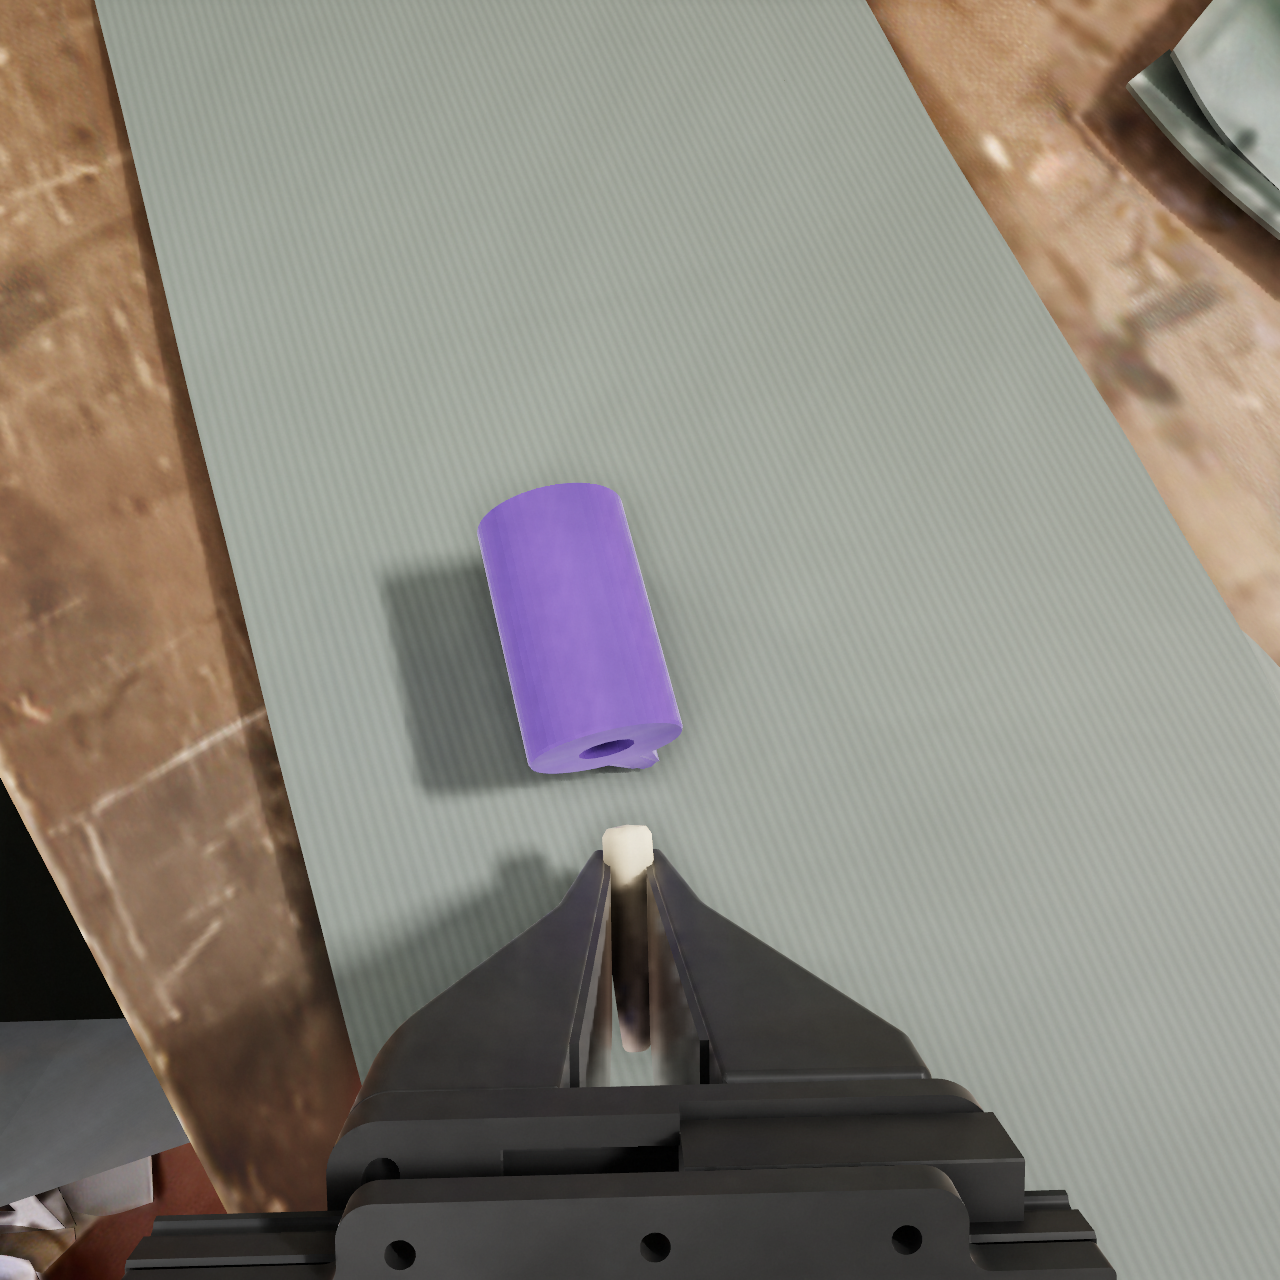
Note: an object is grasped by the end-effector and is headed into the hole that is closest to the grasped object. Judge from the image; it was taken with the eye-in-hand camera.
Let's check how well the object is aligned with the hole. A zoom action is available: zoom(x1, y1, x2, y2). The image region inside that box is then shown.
zoom(360, 610, 790, 1040)
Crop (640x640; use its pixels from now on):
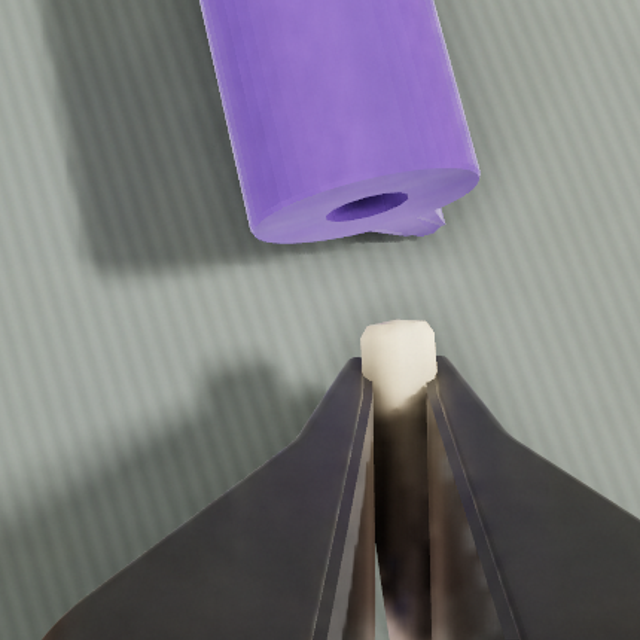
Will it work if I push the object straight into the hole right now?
Not yet. Tilt the object's rear end 10° right and 6° towards the camera, pivoting on its leading end. Then slide it straight in.
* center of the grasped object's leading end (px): (396, 319)
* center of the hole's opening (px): (367, 207)
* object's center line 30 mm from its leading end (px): (415, 604)
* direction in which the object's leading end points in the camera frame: [-0.07, -0.97, 0.22]
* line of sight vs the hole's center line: 77°
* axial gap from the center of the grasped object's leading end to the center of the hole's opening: 13 mm
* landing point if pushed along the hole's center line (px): (368, 206)
